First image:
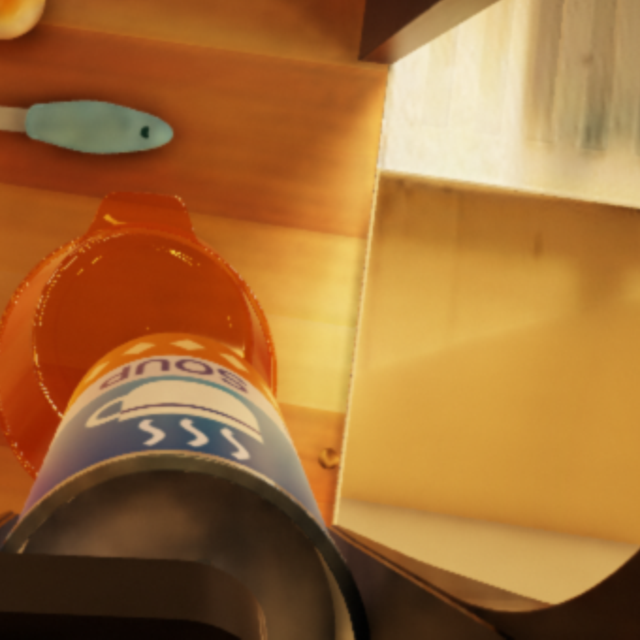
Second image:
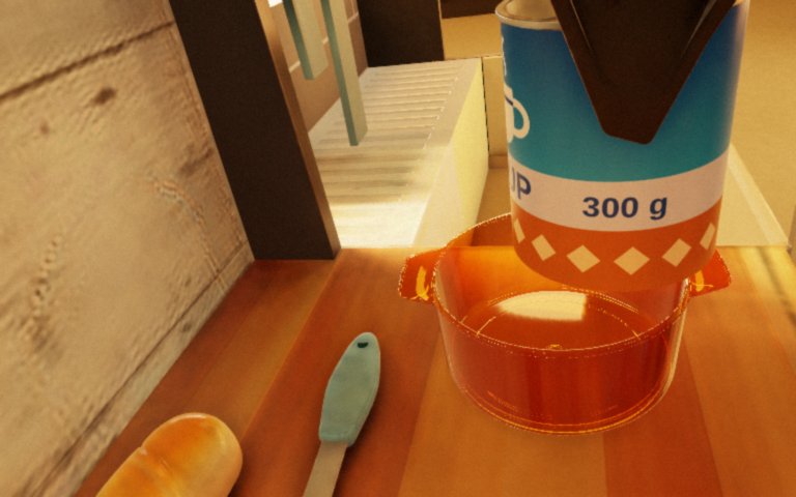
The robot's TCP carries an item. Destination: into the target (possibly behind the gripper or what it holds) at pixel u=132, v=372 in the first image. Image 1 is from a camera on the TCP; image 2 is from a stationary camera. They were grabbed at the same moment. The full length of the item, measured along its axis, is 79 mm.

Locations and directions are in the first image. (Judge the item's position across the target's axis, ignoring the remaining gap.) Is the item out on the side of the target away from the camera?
Yes

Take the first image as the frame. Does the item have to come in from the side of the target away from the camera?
Yes

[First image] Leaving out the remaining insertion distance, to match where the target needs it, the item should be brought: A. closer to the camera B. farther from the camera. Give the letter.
A

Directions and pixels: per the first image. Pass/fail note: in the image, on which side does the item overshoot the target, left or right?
Right

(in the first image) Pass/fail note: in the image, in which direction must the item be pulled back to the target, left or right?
Left

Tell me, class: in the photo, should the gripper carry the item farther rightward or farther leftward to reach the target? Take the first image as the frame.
It should carry it farther leftward.
